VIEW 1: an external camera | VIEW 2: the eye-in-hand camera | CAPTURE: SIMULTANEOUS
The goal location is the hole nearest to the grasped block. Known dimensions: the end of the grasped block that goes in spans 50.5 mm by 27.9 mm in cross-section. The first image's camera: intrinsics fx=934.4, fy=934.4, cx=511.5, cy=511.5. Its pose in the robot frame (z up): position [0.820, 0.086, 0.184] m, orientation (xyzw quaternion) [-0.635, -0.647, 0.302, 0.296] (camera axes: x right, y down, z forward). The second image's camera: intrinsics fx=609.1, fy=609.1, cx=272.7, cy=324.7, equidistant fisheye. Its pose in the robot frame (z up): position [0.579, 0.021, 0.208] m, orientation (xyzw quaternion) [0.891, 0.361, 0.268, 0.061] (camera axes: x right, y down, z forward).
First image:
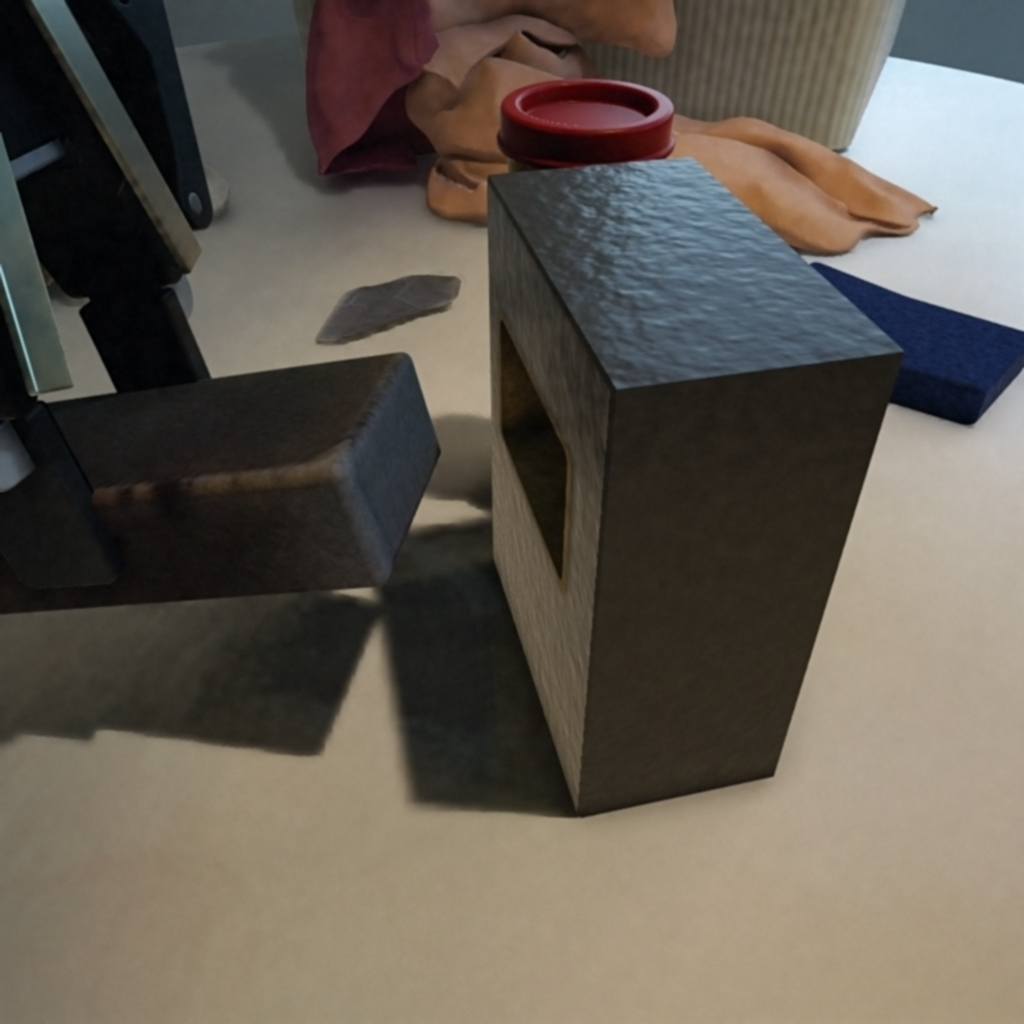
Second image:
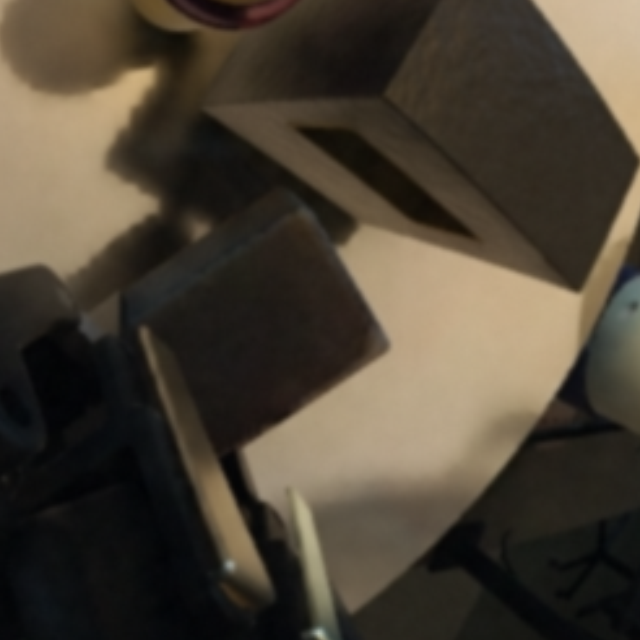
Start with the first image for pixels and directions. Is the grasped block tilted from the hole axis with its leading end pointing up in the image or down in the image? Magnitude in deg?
2° down
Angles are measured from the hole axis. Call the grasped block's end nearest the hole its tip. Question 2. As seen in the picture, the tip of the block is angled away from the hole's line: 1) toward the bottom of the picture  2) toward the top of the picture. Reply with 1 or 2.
1
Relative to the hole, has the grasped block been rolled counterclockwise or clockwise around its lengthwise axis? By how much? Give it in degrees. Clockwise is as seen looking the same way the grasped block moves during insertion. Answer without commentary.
7° counterclockwise
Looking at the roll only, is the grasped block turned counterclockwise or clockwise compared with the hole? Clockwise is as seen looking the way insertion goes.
Counterclockwise
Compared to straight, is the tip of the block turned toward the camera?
Yes
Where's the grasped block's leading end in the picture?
[401, 461]
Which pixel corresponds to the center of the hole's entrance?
[529, 442]
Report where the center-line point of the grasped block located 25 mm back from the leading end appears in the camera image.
[292, 473]
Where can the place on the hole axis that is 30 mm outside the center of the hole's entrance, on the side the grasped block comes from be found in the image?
[387, 462]
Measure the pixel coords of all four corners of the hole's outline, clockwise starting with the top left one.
[500, 314], [567, 457], [561, 585], [501, 432]
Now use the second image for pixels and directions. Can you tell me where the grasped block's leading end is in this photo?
[339, 264]
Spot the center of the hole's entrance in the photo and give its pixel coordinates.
[387, 182]
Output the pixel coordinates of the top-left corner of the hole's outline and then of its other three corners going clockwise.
[291, 126], [352, 129], [479, 240], [412, 221]
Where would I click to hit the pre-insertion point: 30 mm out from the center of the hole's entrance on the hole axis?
[334, 273]
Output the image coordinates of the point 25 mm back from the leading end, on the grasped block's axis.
[265, 313]
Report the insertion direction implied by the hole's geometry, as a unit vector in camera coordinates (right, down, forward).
[0.51, -0.86, -0.05]
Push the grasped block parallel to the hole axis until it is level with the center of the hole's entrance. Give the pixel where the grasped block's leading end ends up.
[387, 182]
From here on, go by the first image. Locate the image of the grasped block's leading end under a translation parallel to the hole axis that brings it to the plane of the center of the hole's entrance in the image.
[529, 443]
